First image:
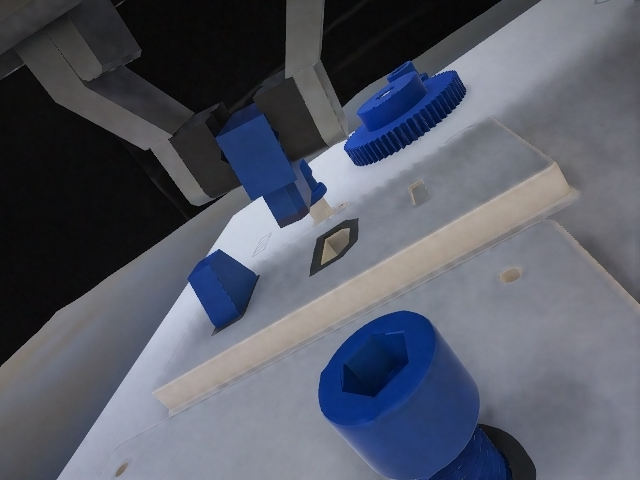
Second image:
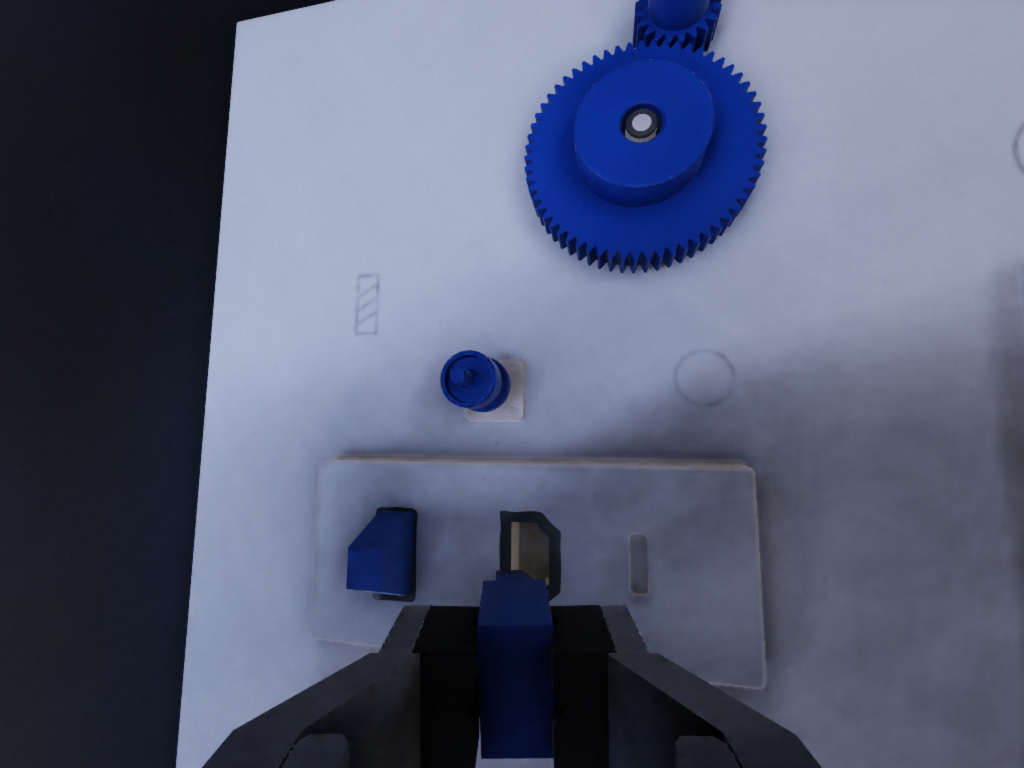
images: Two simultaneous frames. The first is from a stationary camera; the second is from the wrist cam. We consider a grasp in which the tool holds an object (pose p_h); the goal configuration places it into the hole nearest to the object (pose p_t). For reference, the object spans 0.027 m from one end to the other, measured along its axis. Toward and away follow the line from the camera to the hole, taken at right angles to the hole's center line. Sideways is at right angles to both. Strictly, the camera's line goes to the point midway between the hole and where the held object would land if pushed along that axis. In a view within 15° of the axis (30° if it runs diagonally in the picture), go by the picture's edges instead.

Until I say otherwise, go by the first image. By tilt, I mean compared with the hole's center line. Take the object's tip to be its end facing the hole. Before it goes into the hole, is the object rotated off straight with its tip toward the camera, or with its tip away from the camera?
It's rotated with its tip away from the camera.
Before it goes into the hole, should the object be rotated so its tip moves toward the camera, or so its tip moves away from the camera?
It should be rotated so its tip moves toward the camera.
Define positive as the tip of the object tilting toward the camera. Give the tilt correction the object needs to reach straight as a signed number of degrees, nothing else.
9
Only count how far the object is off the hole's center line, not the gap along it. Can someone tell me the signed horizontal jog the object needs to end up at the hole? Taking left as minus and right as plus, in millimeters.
+2.3 mm
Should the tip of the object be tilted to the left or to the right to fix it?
The tip should be tilted to the right.
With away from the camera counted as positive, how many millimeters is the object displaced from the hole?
-5.5 mm
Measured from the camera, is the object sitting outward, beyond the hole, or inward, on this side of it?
Inward
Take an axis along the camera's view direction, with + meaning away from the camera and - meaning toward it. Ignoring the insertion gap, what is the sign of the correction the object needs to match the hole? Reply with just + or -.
+
